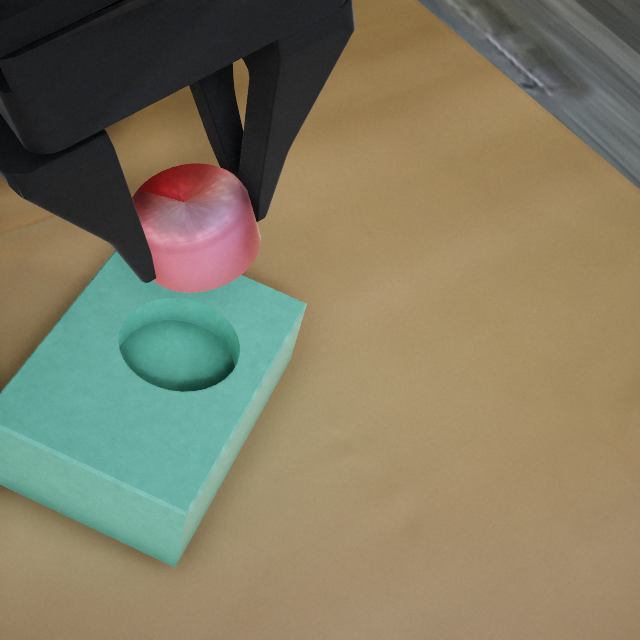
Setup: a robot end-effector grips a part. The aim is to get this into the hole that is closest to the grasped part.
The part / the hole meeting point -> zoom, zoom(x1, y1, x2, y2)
zoom(50, 170, 330, 450)
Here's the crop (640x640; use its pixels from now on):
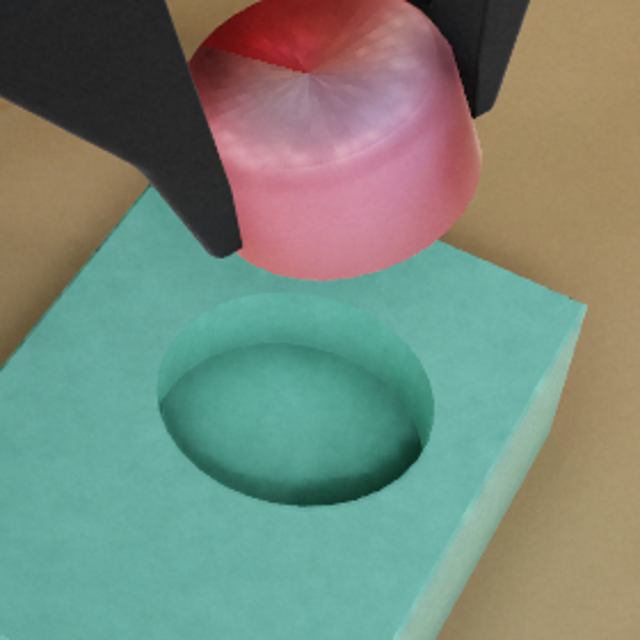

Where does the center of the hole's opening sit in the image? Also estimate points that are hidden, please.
(297, 395)

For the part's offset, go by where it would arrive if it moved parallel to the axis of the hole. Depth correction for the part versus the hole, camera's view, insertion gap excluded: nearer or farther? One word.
nearer

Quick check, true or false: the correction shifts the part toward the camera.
True

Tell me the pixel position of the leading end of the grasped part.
(345, 176)

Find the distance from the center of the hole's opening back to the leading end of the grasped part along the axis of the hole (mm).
28.5 mm

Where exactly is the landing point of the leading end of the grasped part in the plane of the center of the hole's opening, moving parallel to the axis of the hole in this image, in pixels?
(319, 332)

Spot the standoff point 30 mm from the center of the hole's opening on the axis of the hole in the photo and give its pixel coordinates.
(324, 231)

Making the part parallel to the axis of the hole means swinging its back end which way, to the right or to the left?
Right

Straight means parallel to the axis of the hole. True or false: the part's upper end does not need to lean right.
false

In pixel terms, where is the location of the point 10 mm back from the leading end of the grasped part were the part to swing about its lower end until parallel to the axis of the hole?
(355, 115)

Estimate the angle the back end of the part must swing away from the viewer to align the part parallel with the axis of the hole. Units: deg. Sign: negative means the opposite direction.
3

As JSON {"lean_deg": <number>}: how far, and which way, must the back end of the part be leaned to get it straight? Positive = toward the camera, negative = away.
{"lean_deg": -3}

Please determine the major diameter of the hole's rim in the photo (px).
278 px

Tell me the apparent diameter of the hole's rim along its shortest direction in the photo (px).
210 px

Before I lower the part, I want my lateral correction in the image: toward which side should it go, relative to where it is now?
The left.

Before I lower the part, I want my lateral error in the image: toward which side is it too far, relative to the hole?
The right.

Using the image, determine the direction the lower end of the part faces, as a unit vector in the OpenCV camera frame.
[0.15, 0.62, 0.77]
